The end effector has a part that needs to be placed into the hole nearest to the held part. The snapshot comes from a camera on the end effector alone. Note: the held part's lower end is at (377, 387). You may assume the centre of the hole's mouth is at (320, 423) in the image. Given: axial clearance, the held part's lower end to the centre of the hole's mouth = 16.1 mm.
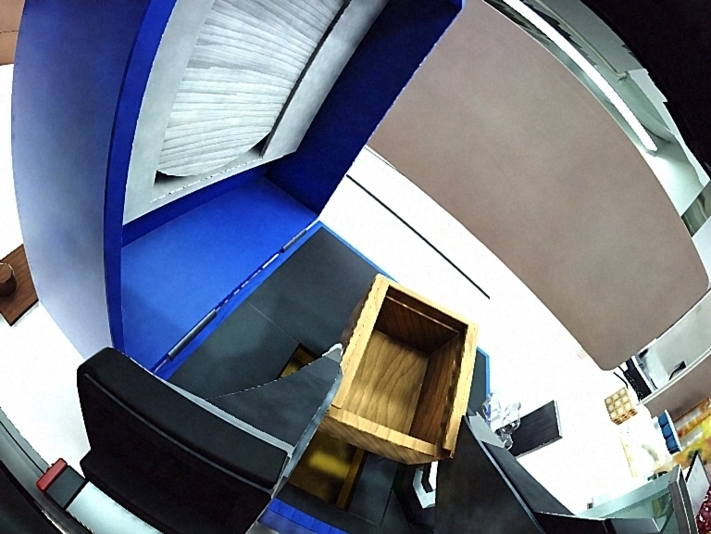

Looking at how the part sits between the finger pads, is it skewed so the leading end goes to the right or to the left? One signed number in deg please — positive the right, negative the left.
0.0

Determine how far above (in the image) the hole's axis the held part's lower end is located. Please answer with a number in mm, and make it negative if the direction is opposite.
0.2

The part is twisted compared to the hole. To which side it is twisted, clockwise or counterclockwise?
Counterclockwise

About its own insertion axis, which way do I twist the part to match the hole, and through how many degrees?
Clockwise, through 5.6 degrees.

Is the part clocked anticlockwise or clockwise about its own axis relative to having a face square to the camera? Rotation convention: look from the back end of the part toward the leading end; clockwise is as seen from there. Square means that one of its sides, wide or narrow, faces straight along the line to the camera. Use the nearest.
anticlockwise

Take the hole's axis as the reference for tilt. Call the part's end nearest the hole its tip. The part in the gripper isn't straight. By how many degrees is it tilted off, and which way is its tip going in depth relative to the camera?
18.6°, tip away from the camera

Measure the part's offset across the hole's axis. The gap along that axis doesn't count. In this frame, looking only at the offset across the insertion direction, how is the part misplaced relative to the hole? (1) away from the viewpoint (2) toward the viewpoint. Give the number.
1

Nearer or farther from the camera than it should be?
farther
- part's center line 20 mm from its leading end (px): (398, 373)
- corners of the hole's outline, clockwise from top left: (300, 343), (384, 402), (347, 511), (232, 446)
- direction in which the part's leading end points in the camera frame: [-0.31, 0.57, 0.76]
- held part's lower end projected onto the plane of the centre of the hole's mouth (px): (356, 401)
